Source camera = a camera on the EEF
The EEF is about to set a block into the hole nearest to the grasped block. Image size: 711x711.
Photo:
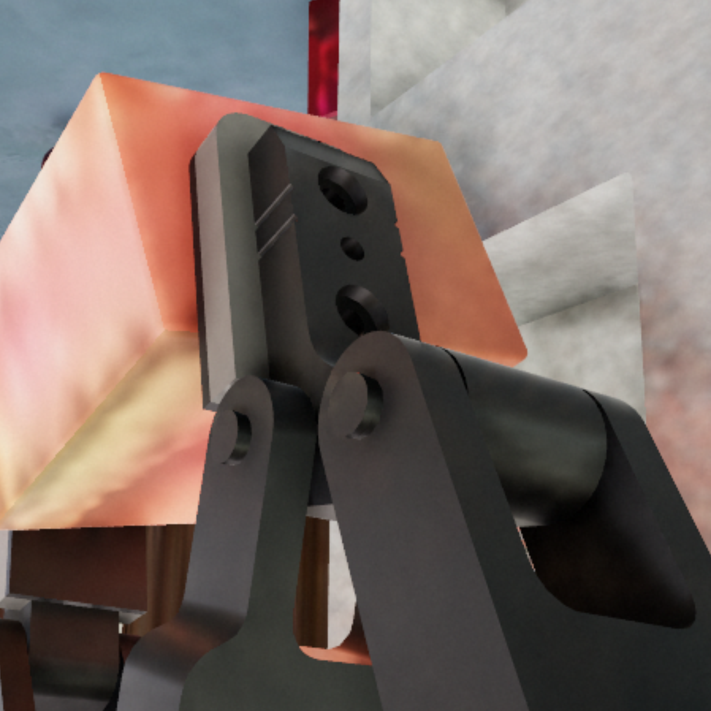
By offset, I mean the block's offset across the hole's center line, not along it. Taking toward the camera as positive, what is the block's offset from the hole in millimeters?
-13.0 mm
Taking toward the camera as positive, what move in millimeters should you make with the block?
13.0 mm
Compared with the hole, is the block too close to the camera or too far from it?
Too far
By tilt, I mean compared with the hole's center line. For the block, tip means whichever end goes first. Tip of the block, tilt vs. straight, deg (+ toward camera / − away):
-9°
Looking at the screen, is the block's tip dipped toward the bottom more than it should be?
No
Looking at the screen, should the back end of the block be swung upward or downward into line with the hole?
upward
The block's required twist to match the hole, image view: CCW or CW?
CW
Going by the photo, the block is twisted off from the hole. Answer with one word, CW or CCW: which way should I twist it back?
CW
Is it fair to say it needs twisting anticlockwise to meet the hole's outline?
No
